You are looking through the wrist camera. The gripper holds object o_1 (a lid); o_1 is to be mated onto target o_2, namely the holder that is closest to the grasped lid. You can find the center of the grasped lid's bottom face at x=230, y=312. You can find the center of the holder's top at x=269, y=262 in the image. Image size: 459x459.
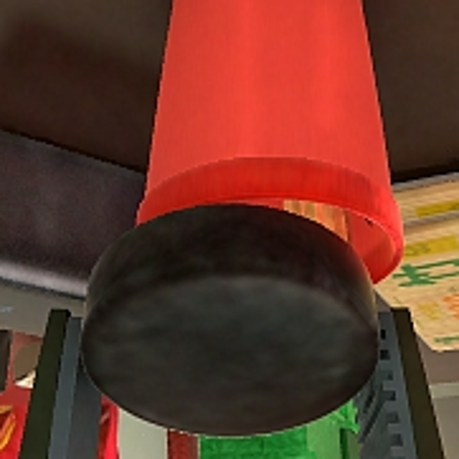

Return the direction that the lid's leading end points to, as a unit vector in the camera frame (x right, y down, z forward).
[-0.04, -0.73, 0.69]
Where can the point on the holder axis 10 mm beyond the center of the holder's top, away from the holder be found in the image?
x=269, y=313
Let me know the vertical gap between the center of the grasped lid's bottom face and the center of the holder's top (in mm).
10
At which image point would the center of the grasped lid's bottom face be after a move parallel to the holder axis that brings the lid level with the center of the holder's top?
x=231, y=263
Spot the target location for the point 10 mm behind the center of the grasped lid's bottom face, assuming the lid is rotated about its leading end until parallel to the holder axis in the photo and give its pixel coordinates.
x=229, y=366
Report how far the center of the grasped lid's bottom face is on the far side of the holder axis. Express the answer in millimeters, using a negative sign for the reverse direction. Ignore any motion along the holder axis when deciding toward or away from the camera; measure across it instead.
1
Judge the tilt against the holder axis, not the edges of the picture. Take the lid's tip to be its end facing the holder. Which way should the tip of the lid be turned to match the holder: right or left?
Right
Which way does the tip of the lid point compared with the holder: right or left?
Left
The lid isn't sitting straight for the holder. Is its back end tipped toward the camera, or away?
Toward
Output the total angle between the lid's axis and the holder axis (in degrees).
20
